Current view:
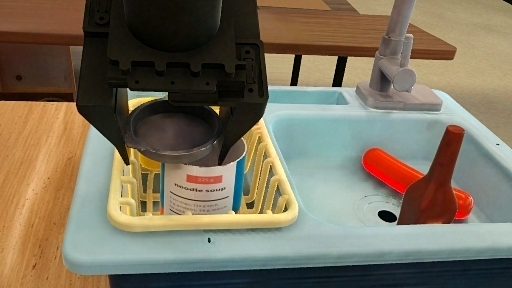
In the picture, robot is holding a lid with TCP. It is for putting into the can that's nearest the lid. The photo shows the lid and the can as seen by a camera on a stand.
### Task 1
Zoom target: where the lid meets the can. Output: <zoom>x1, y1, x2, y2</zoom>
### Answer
<zoom>60, 10, 290, 240</zoom>
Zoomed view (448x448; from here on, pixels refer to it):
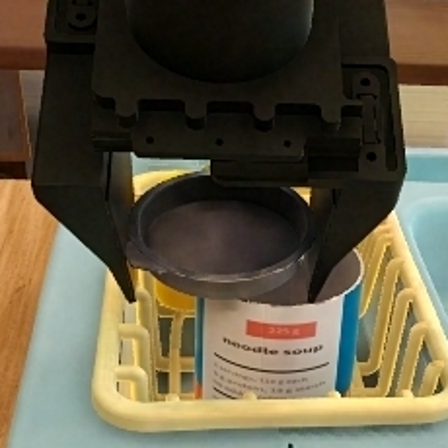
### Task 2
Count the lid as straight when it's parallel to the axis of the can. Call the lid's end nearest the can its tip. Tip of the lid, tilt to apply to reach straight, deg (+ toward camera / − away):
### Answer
8°
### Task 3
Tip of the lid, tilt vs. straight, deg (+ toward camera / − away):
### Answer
-8°
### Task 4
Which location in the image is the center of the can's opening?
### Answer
(281, 261)
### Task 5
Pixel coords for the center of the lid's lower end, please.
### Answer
(223, 246)
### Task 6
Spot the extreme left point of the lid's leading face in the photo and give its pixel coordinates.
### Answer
(140, 243)
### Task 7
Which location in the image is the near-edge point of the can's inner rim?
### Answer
(281, 306)
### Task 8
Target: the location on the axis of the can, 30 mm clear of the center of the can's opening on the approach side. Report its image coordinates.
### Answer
(286, 189)
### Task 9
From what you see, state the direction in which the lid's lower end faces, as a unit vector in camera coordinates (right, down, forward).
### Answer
[-0.11, 0.78, 0.61]
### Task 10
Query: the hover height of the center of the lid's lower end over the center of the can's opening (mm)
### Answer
6 mm
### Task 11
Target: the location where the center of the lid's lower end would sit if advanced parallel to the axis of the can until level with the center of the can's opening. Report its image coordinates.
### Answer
(222, 261)
